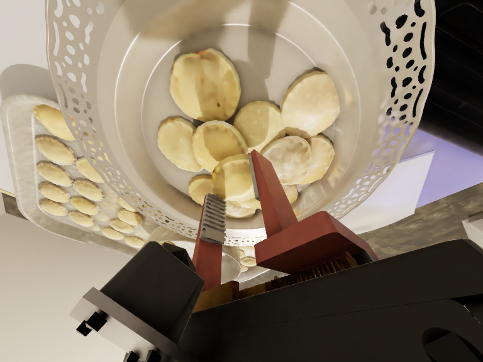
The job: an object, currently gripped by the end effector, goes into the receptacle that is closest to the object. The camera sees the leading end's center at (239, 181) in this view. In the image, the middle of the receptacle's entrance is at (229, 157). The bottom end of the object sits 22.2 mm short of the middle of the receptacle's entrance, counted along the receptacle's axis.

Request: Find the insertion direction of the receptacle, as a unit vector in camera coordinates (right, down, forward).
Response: [0.04, -0.60, 0.80]
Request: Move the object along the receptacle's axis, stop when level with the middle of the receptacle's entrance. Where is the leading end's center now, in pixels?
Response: (240, 167)
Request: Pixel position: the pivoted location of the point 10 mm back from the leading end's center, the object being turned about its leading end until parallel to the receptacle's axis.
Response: (238, 188)
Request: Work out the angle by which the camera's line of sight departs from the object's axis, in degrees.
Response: 44
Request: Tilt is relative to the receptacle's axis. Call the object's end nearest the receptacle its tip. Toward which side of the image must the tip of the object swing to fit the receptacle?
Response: Right
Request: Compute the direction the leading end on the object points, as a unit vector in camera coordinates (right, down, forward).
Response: [-0.07, -0.69, 0.72]
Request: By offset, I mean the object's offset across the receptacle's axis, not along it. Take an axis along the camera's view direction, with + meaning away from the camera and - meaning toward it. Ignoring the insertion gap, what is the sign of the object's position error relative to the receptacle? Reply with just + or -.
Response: +
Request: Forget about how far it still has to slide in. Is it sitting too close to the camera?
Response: No
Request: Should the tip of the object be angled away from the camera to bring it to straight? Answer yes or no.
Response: yes
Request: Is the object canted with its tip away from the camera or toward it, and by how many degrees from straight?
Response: Tip toward the camera, 5°
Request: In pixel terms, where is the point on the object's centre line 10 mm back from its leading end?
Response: (239, 189)
